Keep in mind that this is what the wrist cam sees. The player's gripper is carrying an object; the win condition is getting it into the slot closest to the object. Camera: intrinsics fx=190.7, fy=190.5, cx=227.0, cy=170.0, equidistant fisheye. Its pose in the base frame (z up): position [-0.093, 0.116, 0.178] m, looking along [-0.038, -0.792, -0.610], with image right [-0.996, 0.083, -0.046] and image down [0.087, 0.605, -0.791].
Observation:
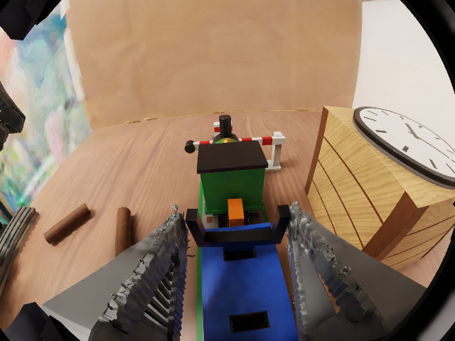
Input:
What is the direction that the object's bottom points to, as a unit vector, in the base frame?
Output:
[-0.03, -0.11, -0.99]
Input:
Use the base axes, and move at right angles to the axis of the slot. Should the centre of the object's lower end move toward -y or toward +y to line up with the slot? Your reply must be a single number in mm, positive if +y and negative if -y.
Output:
0.0
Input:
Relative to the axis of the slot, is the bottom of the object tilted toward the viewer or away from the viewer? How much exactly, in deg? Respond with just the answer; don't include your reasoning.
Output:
7° away
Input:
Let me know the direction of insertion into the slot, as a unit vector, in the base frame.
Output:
[0.00, 0.00, -1.00]
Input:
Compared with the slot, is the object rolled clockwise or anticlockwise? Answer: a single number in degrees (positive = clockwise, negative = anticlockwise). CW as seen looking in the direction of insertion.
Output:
5
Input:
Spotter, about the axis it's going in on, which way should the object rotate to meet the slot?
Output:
Counterclockwise
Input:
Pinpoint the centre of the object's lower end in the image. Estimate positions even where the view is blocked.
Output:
(239, 246)
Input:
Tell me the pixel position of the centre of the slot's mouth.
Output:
(239, 252)
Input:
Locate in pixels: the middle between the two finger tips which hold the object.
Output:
(238, 222)
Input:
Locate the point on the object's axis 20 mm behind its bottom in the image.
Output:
(238, 233)
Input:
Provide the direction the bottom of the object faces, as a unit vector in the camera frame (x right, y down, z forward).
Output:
[0.07, 0.72, 0.70]
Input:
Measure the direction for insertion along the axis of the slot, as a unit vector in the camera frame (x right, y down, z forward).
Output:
[0.05, 0.79, 0.61]
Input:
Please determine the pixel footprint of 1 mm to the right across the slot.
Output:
1.4
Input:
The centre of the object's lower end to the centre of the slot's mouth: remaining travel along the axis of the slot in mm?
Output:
9.7 mm
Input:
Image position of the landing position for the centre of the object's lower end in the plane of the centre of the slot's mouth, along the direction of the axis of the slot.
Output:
(239, 252)
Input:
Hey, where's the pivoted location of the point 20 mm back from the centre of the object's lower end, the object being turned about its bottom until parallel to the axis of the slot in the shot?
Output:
(239, 230)
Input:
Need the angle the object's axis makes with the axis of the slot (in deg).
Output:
7
